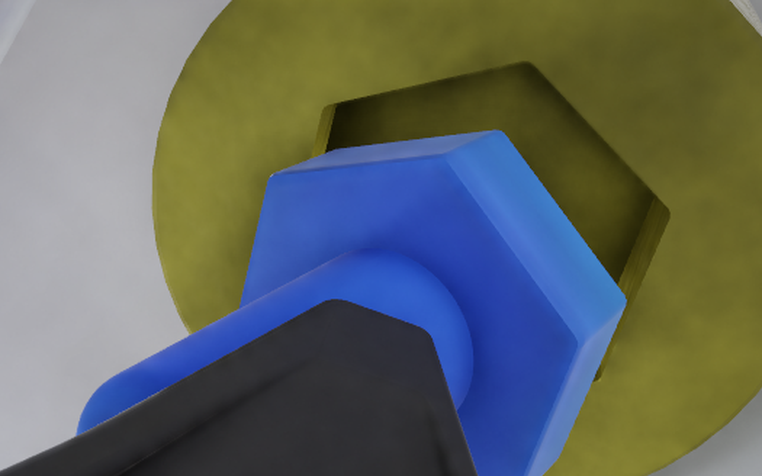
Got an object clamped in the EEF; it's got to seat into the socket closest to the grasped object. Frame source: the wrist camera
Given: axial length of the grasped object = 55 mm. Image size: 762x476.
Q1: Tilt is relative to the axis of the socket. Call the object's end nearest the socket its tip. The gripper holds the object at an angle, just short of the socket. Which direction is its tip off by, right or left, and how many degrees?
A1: Right, 22.8 degrees
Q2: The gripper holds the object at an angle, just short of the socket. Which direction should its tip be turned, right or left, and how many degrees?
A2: Left, 22.8 degrees
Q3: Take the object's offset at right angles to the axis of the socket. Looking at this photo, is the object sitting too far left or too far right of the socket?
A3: It's sitting too far left.
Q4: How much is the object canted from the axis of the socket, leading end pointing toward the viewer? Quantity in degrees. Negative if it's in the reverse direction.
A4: -2.7
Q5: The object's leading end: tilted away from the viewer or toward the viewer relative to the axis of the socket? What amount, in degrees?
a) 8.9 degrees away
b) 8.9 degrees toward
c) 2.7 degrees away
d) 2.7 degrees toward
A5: c
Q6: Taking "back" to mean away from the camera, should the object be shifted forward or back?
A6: forward
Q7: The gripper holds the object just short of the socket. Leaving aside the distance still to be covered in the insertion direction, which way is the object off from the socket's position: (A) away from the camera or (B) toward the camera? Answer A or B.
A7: A
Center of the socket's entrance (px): (466, 248)
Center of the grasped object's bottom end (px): (444, 302)
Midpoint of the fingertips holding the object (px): (308, 392)
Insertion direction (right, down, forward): [0.20, -0.47, 0.86]
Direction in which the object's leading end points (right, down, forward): [0.55, -0.31, 0.77]
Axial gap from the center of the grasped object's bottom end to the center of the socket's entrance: 12.0 mm
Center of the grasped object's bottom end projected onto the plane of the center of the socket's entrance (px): (454, 260)
